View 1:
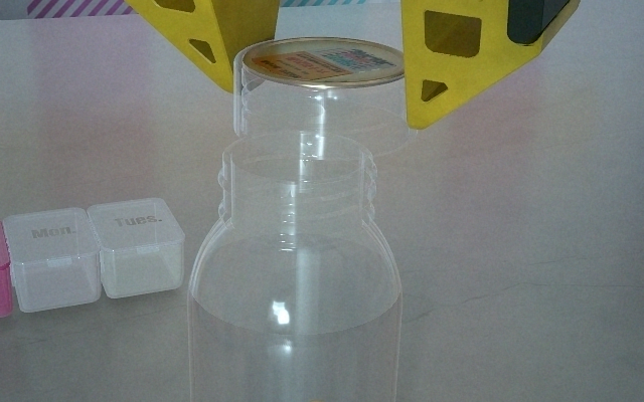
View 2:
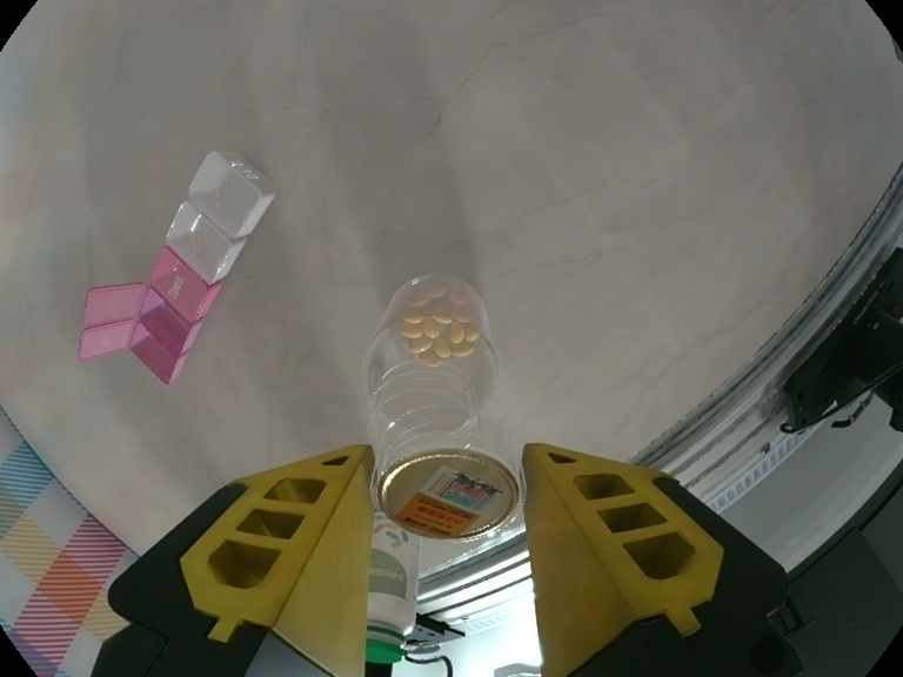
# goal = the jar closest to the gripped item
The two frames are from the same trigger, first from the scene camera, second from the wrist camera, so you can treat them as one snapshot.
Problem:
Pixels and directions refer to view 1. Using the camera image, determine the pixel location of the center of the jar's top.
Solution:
(298, 154)

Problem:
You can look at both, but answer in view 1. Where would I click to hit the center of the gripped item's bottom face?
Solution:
(325, 127)

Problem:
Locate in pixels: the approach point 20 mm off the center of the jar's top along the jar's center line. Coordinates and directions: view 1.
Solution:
(299, 66)

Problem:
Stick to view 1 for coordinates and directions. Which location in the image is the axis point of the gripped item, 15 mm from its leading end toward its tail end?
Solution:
(327, 58)

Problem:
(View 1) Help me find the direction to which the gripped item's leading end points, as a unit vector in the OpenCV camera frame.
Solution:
[-0.03, 0.91, 0.41]

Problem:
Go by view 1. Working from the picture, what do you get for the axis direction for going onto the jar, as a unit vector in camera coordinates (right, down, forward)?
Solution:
[-0.03, 0.91, 0.40]

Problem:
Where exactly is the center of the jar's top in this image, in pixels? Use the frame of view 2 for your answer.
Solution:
(423, 434)

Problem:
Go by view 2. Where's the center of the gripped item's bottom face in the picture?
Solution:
(448, 460)

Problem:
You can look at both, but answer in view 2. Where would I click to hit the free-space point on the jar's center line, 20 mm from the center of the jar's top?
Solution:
(417, 484)

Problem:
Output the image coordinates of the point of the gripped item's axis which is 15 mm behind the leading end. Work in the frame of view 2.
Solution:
(448, 501)

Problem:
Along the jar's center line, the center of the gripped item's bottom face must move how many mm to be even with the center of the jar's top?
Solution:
8.4 mm

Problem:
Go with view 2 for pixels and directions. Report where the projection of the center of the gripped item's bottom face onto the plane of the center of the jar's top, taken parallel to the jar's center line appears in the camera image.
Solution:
(449, 441)

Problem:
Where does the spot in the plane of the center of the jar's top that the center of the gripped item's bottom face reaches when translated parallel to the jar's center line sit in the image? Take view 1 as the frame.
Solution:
(324, 164)

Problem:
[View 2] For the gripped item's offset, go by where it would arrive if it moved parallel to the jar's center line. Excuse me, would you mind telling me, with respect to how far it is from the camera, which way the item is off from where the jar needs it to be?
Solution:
Too far from the camera

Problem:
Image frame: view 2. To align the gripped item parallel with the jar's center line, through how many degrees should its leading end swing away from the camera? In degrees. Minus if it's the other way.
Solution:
0

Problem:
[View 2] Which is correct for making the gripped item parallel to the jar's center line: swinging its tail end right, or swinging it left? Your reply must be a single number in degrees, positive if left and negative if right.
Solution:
0

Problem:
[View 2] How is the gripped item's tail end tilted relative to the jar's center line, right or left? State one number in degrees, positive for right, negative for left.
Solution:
0

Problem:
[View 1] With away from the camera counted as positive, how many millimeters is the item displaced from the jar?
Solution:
-5.4 mm
